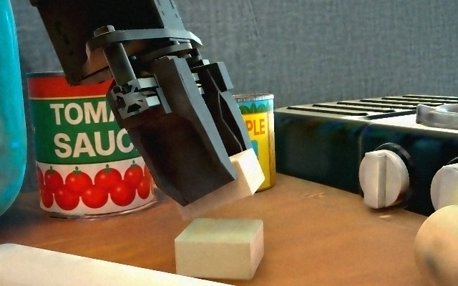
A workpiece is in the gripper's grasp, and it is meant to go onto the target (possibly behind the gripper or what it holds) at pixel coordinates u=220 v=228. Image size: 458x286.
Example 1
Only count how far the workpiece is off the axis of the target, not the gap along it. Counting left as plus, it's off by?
-3.1 mm
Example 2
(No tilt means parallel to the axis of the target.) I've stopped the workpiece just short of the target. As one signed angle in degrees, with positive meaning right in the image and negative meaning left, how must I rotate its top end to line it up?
20°
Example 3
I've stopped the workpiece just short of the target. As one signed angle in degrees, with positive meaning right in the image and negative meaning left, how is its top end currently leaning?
-20°
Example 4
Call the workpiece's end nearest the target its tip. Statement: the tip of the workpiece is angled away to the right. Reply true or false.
true
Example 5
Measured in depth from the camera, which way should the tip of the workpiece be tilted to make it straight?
Away from the camera
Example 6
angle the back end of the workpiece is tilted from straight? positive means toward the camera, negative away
-6°
